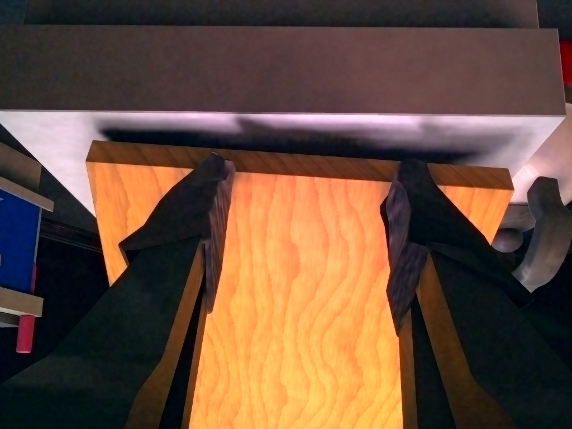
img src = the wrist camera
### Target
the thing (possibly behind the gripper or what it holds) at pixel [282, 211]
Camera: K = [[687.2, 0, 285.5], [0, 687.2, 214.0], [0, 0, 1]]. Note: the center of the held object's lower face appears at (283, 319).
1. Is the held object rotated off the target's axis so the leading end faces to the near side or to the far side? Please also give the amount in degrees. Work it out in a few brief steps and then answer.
If it were straight, the held object would be seen about 82° from end-on
It's seen about 55° from end-on
Its back end leans 82 - 55 = 27° to the near side, so its leading end points to the far side
Final answer: 27° to the far side
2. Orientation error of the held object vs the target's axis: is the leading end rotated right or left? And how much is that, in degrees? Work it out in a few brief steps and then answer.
Leading end at (283, 319)
10 mm back along its center line: (282, 349)
If it were straight, that would be at (283, 355)
The difference has a component of 0.4 px left
At about 3.66 px/mm, that's 0.4 / 3.66 = 0.1 mm
Its back end leans asin(0.1 / 10) = 1° that way, so its leading end points right
Final answer: 1° right
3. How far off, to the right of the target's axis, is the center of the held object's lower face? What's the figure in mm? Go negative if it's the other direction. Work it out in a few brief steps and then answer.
Leading end at (283, 319), target at (282, 211)
Gap along the axis ≈ 31.4 mm
Pushed straight on, it lands at (286, 212)
Its miss has a component of 3.7 px right
Scale that way ≈ 3.41 px/mm
Offset = 3.7 / 3.41 = 1.1 mm
Final answer: +1.1
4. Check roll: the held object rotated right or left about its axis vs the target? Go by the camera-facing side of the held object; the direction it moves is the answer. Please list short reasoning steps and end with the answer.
Across its leading end, its midline runs from (122, 309) to (442, 328)
Matched to the target, that would run from (124, 316) to (444, 322)
So it's rolled about 4° right
Final answer: right
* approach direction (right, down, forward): [0.02, -0.96, 0.29]
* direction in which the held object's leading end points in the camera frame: [0.03, -0.72, 0.69]
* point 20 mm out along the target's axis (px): (280, 278)
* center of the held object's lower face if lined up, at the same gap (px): (279, 318)
